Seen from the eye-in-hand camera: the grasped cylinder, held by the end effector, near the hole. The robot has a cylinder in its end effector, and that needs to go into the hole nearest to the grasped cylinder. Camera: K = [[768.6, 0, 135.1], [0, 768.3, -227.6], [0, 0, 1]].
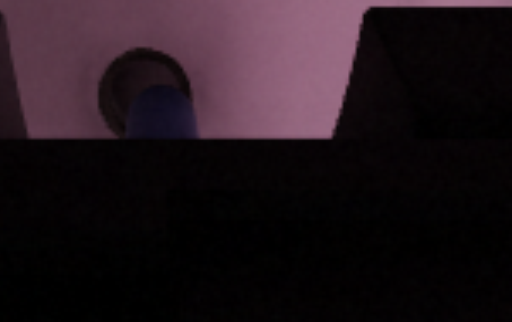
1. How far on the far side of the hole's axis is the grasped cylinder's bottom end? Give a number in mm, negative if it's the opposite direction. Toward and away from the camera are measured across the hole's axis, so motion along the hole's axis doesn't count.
4.0
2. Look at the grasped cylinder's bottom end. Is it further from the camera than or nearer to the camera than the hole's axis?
Further
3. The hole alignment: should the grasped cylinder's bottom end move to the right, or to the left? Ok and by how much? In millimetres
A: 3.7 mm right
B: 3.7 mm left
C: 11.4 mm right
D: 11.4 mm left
B
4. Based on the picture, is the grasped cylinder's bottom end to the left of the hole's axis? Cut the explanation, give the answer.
No
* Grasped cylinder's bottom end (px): [161, 119]
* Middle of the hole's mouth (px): [145, 96]
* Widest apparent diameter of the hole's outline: 74 px
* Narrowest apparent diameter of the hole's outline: 71 px
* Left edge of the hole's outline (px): [109, 97]
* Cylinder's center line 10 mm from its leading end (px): [162, 135]
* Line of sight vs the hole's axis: 17 degrees
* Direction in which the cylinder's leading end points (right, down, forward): [0.02, 0.10, 1.00]
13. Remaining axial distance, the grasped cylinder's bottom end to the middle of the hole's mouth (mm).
Can't tell exactly from this far: about 0 to 18 mm. A closer look would help.
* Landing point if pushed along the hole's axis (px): [161, 113]
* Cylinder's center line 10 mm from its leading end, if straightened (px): [162, 135]
